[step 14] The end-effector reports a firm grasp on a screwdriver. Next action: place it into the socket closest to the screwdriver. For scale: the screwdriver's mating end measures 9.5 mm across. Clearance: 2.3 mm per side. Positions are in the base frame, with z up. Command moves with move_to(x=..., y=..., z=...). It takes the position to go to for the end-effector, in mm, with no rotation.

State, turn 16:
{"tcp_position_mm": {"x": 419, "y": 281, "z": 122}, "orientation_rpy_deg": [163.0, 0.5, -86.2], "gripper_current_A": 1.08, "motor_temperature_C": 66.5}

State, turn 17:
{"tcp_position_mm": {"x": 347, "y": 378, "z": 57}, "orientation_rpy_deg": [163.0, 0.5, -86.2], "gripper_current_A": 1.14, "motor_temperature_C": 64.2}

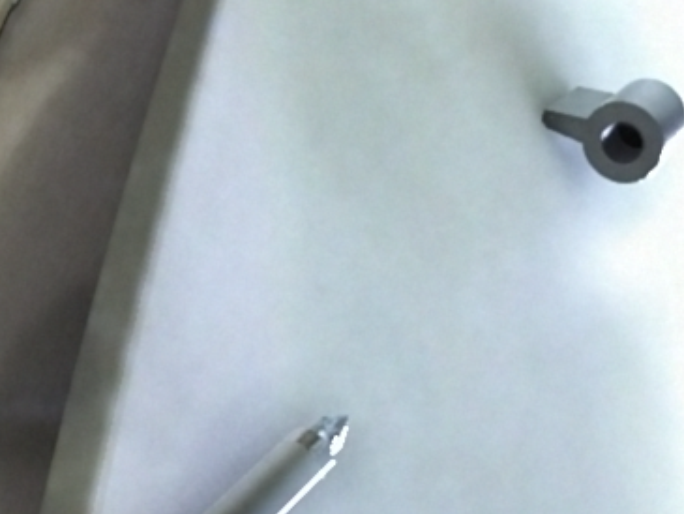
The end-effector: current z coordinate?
57 mm
